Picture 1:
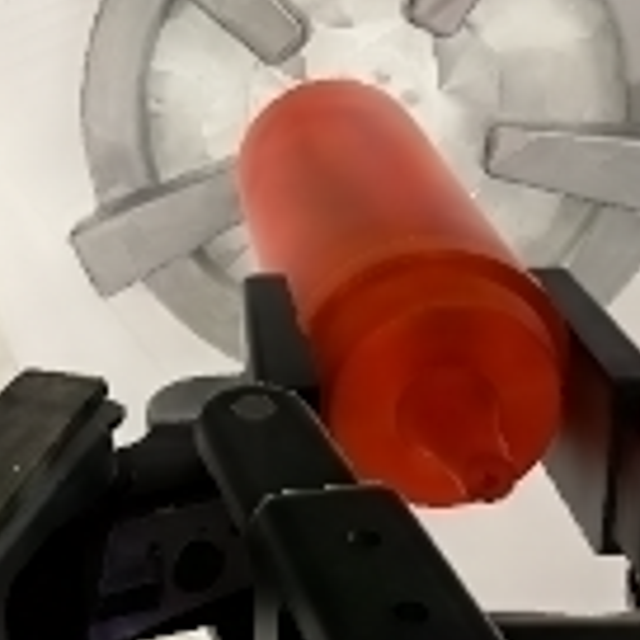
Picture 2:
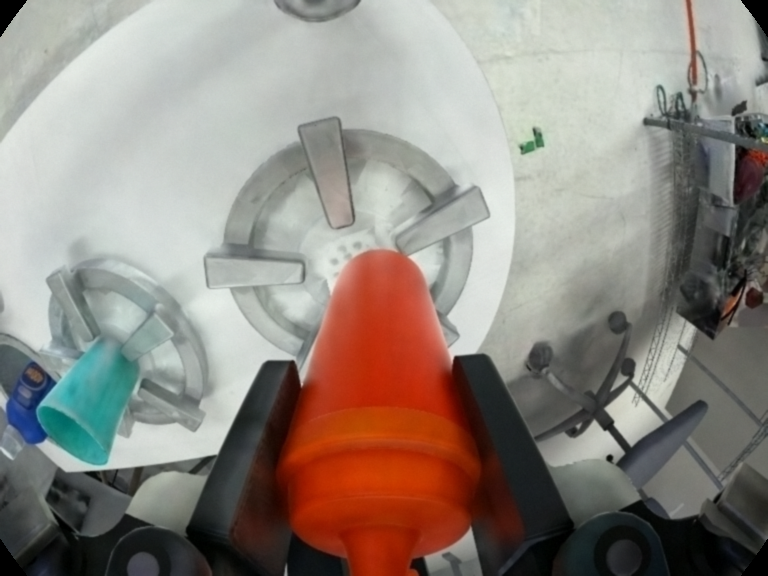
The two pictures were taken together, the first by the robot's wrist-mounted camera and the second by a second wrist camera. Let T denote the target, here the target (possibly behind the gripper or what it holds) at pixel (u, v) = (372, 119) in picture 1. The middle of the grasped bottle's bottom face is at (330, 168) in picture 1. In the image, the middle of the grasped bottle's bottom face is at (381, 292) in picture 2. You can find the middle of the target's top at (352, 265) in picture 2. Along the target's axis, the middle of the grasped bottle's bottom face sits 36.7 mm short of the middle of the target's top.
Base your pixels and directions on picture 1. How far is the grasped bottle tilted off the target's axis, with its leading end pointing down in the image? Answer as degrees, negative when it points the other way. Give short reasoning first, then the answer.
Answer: Leading end at (330, 168)
50 mm back along its center line: (377, 260)
If it were straight, that would be at (318, 237)
The difference has a component of 21.9 px down in the image
At about 6.36 px/mm, that's 21.9 / 6.36 = 3.4 mm
Its tail end leans asin(3.4 / 50) = 4° that way, so its leading end points up in the image
Answer: -4
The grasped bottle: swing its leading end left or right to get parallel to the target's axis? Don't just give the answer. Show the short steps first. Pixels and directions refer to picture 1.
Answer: Leading end at (330, 168)
50 mm back along its center line: (377, 260)
If it were straight, that would be at (318, 237)
The difference has a component of 60.0 px right
At about 6.73 px/mm, that's 60.0 / 6.73 = 8.9 mm
Its tail end leans asin(8.9 / 50) = 10° that way, so its leading end points left
Answer: Right
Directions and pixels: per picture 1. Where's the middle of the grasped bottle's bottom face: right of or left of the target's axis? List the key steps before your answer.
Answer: Leading end at (330, 168), target at (372, 119)
Gap along the axis ≈ 36.7 mm
Pushed straight on, it lands at (335, 133)
Its miss has a component of 35.7 px left
Scale that way ≈ 4.65 px/mm
Offset = 35.7 / 4.65 = 7.7 mm
Answer: Left
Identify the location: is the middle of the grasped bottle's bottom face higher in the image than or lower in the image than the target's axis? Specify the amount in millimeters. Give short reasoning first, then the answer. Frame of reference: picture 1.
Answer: Leading end at (330, 168), target at (372, 119)
Gap along the axis ≈ 36.7 mm
Pushed straight on, it lands at (335, 133)
Its miss has a component of 14.7 px down in the image
Scale that way ≈ 4.5 px/mm
Offset = 14.7 / 4.5 = 3.3 mm
Answer: Lower, 3.3 mm
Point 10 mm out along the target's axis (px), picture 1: (372, 127)
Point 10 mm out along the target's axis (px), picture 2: (354, 273)
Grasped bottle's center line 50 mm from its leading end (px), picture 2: (381, 372)
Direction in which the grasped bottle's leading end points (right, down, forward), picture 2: [-0.01, -0.40, 0.92]
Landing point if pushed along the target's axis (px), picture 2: (367, 257)
